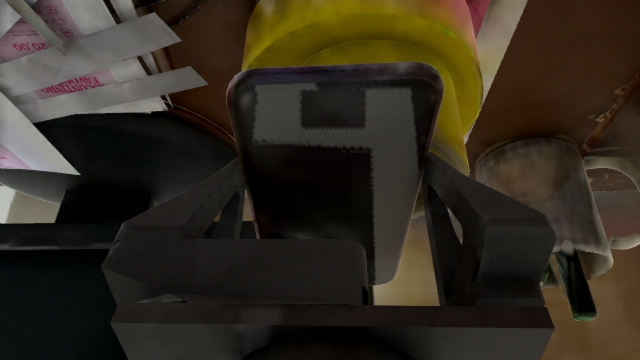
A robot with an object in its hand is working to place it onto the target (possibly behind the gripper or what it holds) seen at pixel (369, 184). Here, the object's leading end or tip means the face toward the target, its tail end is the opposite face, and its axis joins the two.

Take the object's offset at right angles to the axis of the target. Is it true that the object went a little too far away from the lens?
No

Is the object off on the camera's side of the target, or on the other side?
the camera's side

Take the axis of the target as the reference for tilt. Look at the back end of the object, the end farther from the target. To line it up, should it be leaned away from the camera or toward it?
Away

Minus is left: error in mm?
-17 mm

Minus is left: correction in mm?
17 mm

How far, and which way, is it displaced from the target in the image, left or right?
17 mm left
